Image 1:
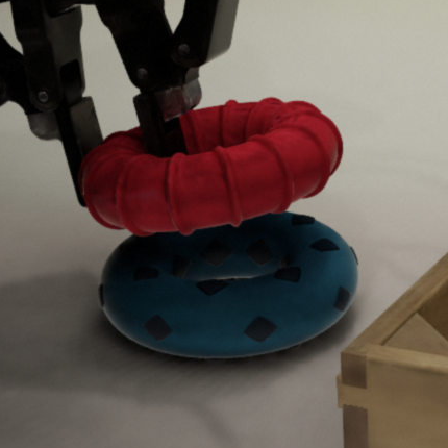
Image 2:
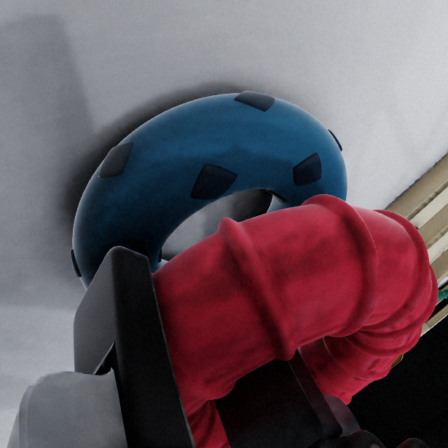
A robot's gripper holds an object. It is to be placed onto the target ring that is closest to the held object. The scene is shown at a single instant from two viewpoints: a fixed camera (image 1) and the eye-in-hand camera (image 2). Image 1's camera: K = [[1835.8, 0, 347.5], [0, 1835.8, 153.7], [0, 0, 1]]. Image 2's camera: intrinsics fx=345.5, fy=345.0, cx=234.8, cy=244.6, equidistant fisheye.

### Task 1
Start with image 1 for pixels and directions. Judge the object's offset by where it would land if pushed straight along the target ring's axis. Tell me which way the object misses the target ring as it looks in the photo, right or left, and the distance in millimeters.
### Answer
Left, 2 millimeters
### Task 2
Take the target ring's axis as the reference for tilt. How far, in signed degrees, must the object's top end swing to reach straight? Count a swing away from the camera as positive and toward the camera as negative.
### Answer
-5°
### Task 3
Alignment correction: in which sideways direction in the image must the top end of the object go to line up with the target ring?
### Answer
Right
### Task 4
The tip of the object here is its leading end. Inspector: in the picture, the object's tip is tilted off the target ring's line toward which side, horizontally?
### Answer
Right
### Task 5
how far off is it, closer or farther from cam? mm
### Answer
closer, 3 mm
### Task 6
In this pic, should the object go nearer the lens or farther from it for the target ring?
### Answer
Farther
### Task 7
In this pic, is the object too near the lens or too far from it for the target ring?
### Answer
Too near
